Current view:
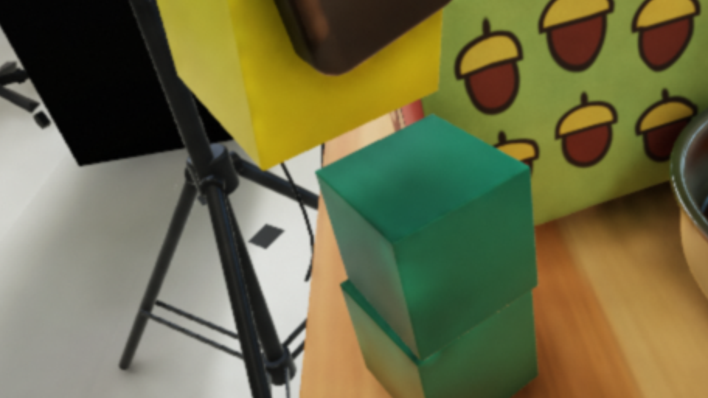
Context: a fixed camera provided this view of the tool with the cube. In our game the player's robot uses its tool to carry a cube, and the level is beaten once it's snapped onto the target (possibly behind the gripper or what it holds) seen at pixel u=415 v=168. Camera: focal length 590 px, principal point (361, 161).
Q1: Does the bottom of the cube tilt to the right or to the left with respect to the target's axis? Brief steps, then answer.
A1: Bottom at (303, 82)
10 mm back along its center line: (296, 23)
If it were straight, that would be at (285, 20)
The difference has a component of 10.6 px to the right
At about 6.98 px/mm, that's 10.6 / 6.98 = 1.5 mm
Its rear end leans asin(1.5 / 10) = 9° that way, so its bottom points to the left
Answer: left
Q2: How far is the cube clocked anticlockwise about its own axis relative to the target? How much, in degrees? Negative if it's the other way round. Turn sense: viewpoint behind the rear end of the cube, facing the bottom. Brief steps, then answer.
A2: Across its bottom, its midline runs from (215, 118) to (381, 51)
Matched to the target, that would run from (212, 114) to (385, 53)
So it's rolled about 4° anticlockwise
Answer: 4
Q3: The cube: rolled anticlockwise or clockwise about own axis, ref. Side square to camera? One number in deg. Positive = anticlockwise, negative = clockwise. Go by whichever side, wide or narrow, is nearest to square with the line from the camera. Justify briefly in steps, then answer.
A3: Across its bottom, its midline runs from (215, 118) to (381, 51)
Square to the camera, that would run from (206, 93) to (398, 72)
So it's rolled about 27° anticlockwise
Answer: 27
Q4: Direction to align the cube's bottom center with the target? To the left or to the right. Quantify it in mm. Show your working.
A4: Bottom at (303, 82), target at (415, 168)
Gap along the axis ≈ 24.8 mm
Pushed straight on, it lands at (340, 208)
Its miss has a component of 82.4 px to the left
Scale that way ≈ 5.55 px/mm
Offset = 82.4 / 5.55 = 14.8 mm
Answer: 14.8 mm right
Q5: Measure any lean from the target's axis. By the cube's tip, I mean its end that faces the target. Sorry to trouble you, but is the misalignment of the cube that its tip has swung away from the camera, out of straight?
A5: Yes
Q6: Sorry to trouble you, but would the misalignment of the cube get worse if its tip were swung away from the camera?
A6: Yes
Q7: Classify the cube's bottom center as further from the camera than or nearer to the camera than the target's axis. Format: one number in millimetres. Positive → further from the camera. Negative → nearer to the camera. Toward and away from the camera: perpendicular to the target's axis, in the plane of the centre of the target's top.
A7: -6.9
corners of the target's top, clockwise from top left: (312, 170), (432, 111), (532, 165), (392, 244)
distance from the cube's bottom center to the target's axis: 16.4 mm
